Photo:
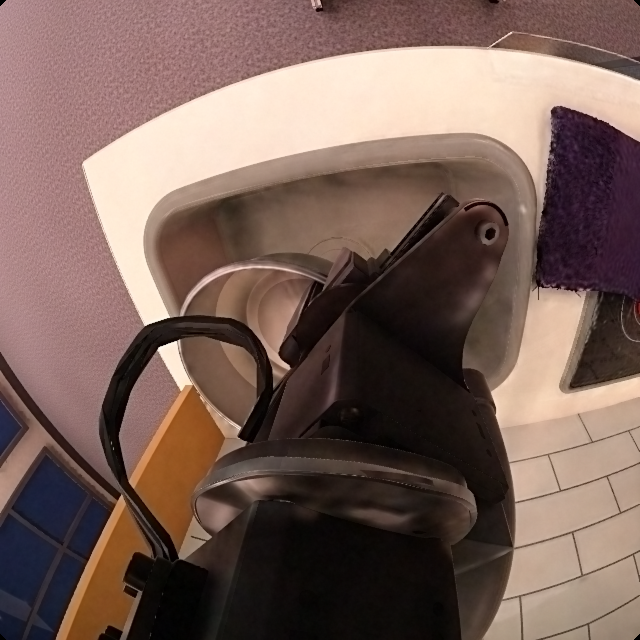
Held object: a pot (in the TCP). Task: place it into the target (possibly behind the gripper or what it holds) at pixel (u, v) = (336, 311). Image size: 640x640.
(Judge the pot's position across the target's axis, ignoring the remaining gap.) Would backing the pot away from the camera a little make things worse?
Yes
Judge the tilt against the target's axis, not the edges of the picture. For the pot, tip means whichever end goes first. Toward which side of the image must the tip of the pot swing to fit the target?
Left
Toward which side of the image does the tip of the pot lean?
Right
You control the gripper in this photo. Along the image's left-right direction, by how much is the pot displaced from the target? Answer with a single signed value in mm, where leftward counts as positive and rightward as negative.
+16 mm
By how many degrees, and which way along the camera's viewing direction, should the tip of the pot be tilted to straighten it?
2° toward the camera
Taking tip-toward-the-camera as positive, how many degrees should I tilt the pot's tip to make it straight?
2 degrees
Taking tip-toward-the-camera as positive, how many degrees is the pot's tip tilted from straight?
-2 degrees
